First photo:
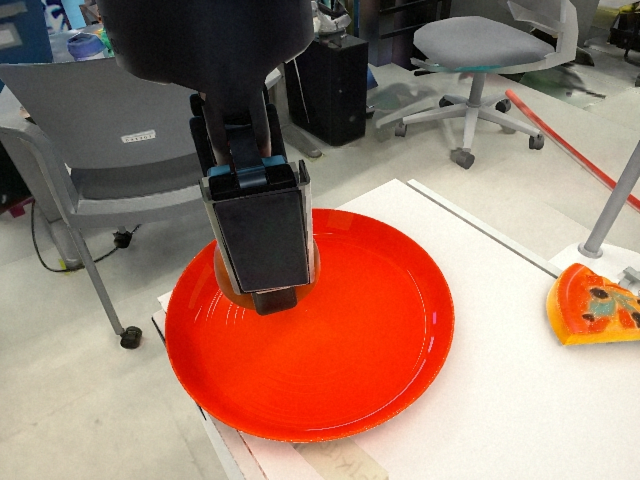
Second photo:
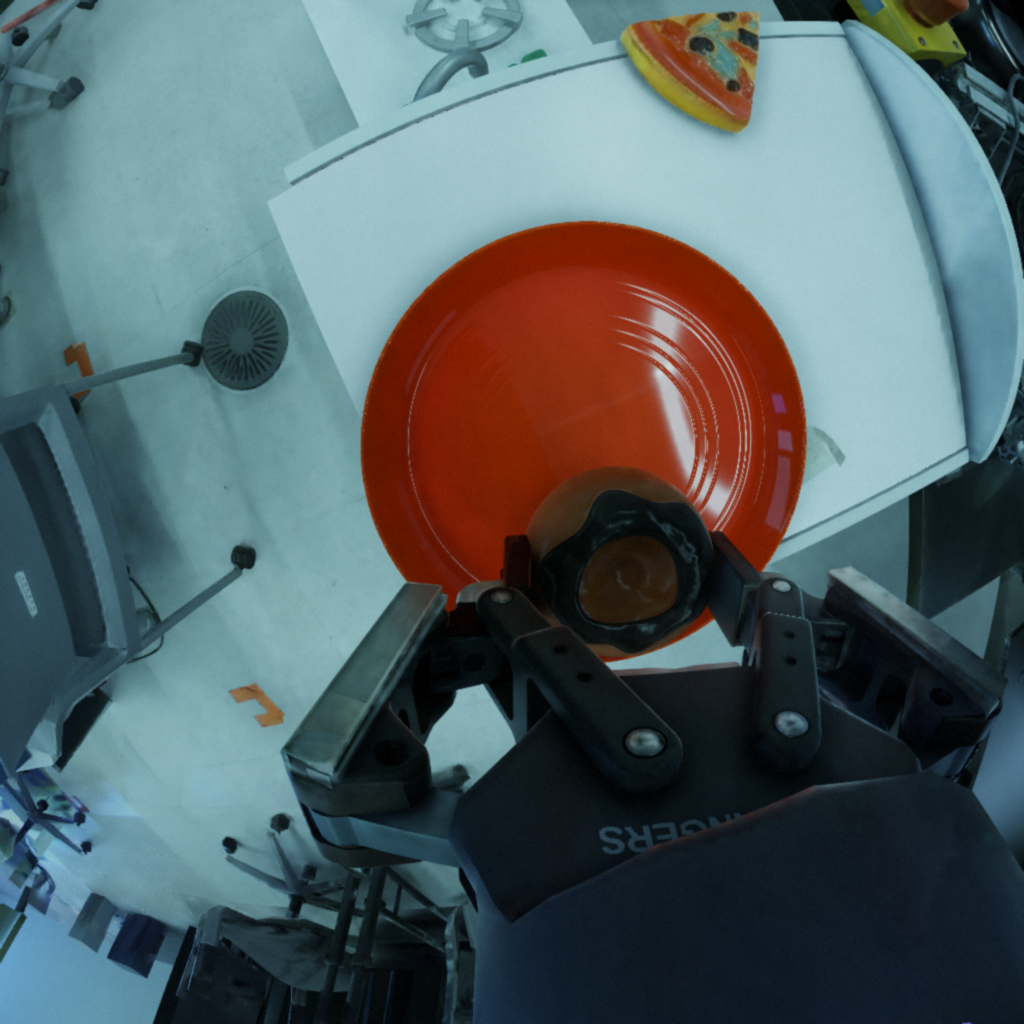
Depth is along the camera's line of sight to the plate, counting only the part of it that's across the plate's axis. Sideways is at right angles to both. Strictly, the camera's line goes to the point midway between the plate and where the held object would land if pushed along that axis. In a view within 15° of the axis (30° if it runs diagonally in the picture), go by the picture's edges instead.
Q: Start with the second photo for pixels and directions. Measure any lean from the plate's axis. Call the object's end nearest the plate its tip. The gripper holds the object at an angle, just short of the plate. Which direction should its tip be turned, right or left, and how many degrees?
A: Right, 2 degrees
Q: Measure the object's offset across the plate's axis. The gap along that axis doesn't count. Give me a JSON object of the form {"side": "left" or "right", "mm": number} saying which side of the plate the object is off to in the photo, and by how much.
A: {"side": "left", "mm": 12.7}
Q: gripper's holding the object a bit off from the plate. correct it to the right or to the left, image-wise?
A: to the right
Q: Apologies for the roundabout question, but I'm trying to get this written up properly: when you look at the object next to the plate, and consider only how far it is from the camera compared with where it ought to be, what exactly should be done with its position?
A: Move it closer to the camera
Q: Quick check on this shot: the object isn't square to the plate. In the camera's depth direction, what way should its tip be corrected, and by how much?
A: Toward the camera, 3°
